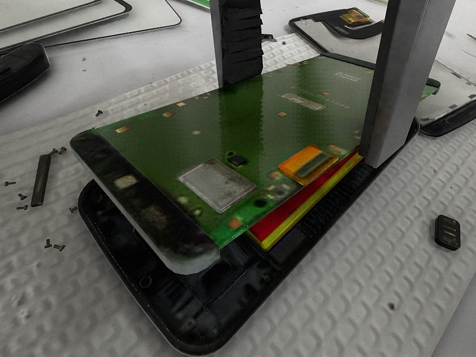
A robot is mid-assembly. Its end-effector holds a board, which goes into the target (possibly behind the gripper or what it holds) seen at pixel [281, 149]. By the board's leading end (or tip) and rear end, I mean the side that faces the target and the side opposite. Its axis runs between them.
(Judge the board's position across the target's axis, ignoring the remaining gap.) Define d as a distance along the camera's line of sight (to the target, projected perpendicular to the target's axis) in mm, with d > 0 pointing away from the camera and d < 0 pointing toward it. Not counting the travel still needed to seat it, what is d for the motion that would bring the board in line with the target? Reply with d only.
-2.5
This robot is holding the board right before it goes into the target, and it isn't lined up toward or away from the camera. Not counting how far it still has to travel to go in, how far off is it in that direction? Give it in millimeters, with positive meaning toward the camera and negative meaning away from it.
-2.5 mm
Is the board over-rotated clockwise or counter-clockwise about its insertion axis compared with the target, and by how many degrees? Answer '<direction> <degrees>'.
clockwise 2
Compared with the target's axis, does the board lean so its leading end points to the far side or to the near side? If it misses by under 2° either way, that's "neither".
near side
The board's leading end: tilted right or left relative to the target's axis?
right
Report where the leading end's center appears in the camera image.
(293, 113)
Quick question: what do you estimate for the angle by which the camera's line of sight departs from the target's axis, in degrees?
42
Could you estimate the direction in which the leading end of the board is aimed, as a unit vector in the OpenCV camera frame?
[-0.03, 0.86, 0.51]
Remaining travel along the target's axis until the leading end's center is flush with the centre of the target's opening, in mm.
18.7 mm
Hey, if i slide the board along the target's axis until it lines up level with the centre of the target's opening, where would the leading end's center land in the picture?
(286, 146)
